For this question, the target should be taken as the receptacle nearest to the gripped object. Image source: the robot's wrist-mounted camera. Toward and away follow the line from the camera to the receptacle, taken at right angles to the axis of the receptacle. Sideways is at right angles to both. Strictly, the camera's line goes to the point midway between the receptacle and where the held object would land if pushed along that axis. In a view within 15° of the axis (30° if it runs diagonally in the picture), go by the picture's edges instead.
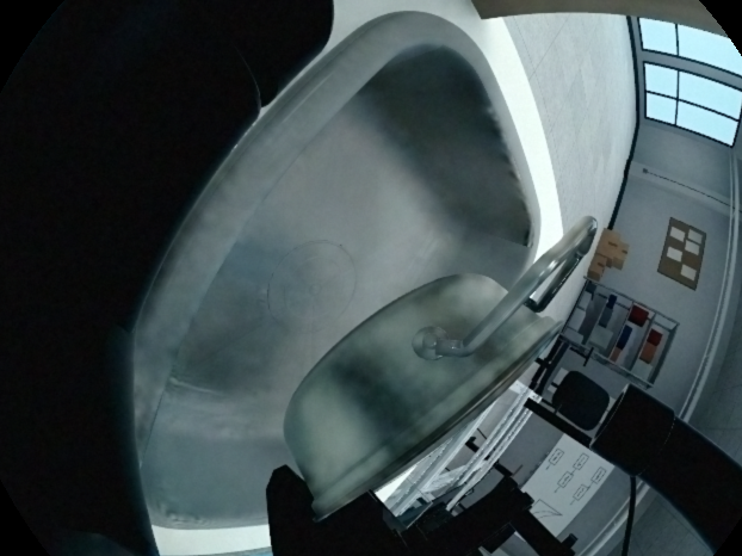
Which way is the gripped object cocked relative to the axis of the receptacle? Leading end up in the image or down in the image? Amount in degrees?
up, 10°

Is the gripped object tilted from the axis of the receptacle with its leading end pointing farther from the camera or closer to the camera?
closer

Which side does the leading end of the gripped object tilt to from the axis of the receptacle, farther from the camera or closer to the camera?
closer

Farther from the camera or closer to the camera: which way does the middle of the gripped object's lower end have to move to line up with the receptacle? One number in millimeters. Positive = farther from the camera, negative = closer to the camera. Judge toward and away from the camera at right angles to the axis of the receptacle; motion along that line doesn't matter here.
15.0

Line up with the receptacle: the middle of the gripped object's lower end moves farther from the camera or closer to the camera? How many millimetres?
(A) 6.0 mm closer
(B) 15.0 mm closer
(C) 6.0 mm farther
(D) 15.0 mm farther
D

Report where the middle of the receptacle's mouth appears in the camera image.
(390, 363)

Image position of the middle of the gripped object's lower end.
(393, 366)

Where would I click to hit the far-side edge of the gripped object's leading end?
(417, 382)

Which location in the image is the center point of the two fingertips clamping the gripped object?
(314, 473)

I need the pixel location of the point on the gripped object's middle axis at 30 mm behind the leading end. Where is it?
(447, 432)

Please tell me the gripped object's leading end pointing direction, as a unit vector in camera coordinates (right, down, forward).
[-0.57, -0.63, 0.53]

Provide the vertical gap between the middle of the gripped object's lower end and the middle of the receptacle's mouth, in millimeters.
11.4 mm
